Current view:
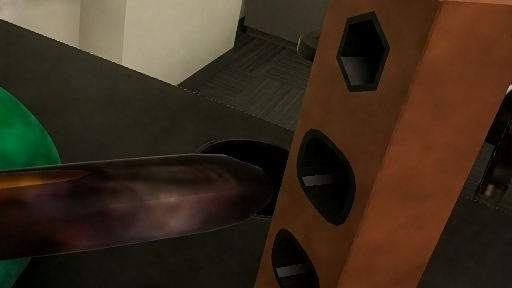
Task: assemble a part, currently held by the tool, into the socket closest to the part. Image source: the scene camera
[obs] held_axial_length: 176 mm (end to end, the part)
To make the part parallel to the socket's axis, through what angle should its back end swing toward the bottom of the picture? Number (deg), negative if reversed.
1
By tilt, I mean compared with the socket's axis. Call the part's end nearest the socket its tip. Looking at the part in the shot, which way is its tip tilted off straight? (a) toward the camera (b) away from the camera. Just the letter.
b
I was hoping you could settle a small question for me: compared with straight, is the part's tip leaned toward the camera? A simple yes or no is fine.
No
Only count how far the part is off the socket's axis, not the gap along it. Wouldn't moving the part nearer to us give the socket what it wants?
Yes
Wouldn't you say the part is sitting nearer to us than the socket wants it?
No
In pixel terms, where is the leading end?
(263, 185)
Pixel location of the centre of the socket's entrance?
(323, 176)
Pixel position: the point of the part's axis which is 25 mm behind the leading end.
(178, 192)
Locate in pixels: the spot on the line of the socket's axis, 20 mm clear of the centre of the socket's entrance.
(259, 182)
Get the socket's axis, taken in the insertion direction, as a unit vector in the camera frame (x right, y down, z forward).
[0.89, -0.06, 0.45]
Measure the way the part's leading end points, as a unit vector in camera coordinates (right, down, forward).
[0.86, -0.04, 0.51]
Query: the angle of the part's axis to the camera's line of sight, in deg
59
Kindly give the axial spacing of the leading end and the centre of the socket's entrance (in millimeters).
16.3
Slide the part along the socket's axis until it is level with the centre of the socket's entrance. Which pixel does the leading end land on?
(313, 179)
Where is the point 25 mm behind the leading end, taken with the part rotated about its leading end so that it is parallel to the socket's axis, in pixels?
(175, 194)
